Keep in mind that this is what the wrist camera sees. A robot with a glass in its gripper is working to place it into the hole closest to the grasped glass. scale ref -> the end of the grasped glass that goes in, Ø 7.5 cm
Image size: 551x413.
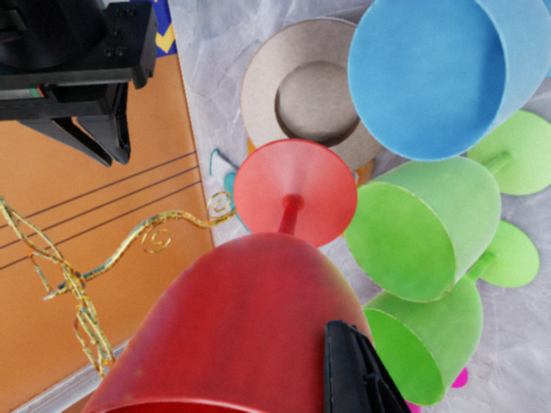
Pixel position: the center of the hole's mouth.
(318,107)

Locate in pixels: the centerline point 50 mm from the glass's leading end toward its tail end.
(283,243)

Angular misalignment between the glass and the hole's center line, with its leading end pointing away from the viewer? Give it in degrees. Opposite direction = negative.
1

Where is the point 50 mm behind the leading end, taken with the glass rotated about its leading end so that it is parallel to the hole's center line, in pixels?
(285,244)

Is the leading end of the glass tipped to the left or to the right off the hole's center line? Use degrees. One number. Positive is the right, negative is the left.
1

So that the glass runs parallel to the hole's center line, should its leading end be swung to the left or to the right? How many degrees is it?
Left, 1 degree

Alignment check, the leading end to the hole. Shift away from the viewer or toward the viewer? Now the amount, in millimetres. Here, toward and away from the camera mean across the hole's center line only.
Toward, 20.3 mm

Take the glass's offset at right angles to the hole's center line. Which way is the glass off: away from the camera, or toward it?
away

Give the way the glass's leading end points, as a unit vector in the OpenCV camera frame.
[0.14, -0.47, 0.87]

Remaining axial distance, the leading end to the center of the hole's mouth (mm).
Can't tell exactly when looking along the axis: about 113 to 150 mm. A side view would help.

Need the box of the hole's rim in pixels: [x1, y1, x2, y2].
[274, 60, 363, 148]

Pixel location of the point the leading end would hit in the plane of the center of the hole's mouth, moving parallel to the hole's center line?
(306,128)

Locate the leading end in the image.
(294,197)

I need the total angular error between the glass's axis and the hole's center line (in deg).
1 degree
